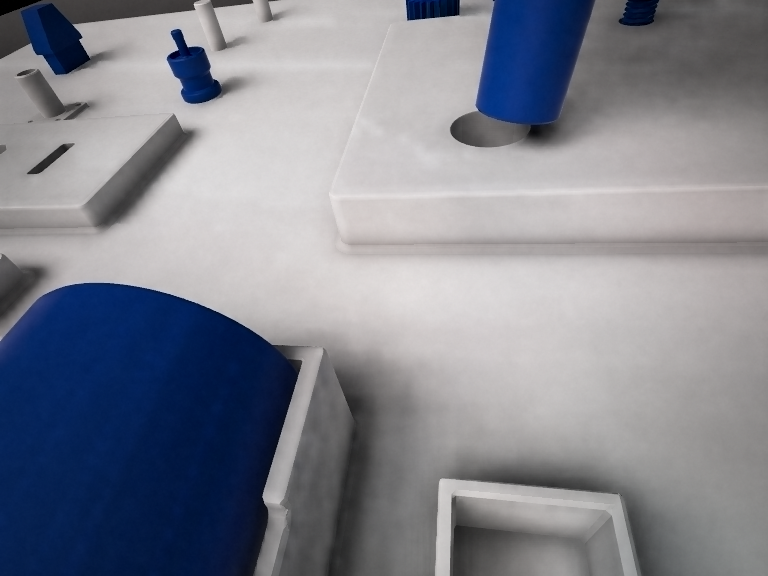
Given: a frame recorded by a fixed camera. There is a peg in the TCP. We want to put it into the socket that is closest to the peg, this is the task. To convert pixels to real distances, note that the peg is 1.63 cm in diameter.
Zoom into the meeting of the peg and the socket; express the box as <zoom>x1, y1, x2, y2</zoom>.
<zoom>350, 0, 660, 310</zoom>
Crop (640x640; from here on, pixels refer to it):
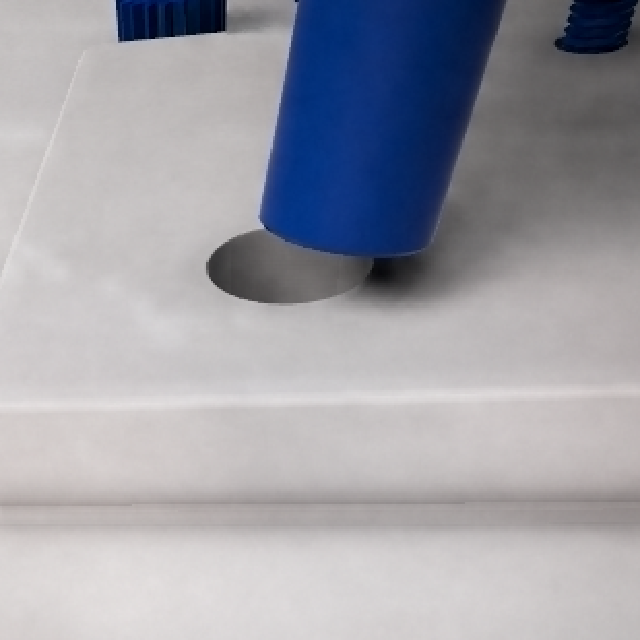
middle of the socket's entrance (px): (288, 261)
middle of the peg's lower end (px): (343, 231)
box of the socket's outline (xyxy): [208, 224, 372, 303]
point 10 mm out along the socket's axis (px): (294, 163)
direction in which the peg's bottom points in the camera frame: [-0.06, 0.78, 0.62]
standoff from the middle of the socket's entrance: 6 mm
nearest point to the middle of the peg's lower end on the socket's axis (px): (291, 208)
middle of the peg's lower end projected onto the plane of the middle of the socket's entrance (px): (337, 286)
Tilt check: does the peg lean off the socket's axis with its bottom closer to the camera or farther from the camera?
closer
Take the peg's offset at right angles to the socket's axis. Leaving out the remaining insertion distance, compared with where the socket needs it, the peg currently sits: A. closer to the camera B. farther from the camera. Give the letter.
A
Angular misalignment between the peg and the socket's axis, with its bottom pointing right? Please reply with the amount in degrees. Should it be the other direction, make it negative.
-8.2
